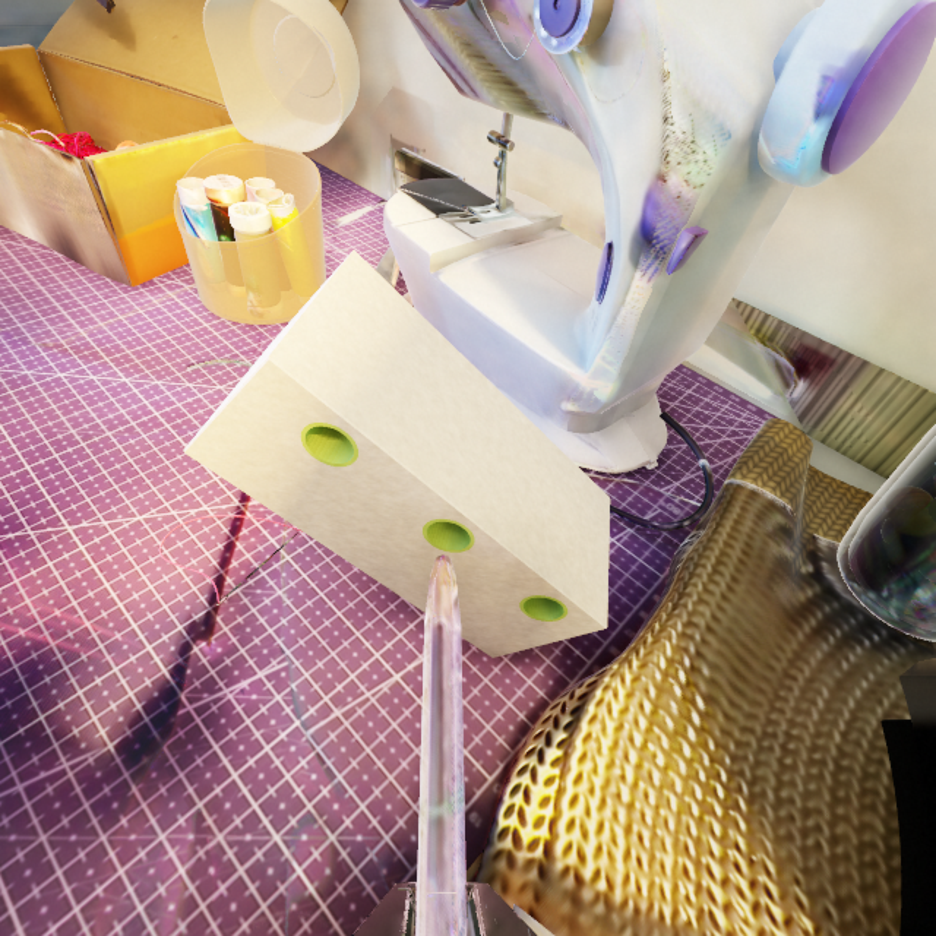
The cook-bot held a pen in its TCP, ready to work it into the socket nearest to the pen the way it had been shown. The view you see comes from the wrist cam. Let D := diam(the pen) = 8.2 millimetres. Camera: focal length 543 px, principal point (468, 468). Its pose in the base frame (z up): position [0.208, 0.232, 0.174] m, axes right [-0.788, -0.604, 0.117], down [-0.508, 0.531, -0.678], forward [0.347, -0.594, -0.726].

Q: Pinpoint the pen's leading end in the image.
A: (443, 554)

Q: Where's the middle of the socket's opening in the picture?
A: (448, 536)

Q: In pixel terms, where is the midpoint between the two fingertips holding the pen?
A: (441, 893)

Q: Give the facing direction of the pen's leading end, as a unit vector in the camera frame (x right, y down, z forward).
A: [-0.03, -0.76, 0.65]

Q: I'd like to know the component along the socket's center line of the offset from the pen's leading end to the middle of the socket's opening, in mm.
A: 5.9

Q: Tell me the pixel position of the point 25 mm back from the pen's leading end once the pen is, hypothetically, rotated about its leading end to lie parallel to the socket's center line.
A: (416, 649)

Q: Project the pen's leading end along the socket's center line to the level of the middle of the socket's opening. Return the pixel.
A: (448, 536)

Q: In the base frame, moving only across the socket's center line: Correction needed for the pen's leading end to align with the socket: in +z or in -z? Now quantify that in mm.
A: 0.0 mm

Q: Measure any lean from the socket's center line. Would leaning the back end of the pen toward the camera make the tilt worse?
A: No

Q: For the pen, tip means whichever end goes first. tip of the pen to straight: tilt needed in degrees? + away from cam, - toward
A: +2°

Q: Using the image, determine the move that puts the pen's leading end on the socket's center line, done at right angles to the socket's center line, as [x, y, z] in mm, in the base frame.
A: [0.0, 0.0, 0.0]

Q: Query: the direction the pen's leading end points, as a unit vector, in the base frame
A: [0.63, -0.77, 0.04]

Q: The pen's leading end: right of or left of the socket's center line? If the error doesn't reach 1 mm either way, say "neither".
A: neither

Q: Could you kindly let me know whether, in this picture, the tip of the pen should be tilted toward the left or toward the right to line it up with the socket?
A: The tip should be tilted toward the right.
